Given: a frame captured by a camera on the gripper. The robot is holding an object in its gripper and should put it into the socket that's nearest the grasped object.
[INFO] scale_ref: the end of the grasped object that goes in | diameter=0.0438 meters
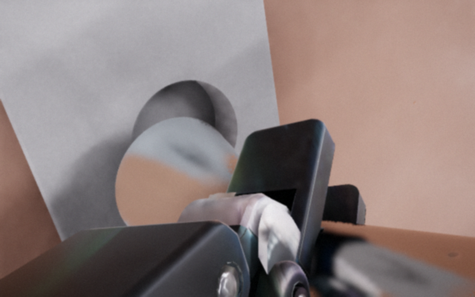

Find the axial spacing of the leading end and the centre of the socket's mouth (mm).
22.5
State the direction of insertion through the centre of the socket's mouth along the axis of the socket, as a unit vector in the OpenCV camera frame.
[-0.53, -0.28, 0.80]
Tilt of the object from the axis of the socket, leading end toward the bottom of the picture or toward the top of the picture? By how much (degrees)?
4° down
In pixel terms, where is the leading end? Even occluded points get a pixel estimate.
x=178, y=181
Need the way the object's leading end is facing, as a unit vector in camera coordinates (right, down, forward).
[-0.57, -0.21, 0.79]
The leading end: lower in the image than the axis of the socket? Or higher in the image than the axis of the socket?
Lower
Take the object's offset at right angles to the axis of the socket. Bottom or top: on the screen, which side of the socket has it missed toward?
bottom
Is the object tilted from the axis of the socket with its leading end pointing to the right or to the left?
Left
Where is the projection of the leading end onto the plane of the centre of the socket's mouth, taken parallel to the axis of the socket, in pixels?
x=154, y=160
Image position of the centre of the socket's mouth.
x=188, y=138
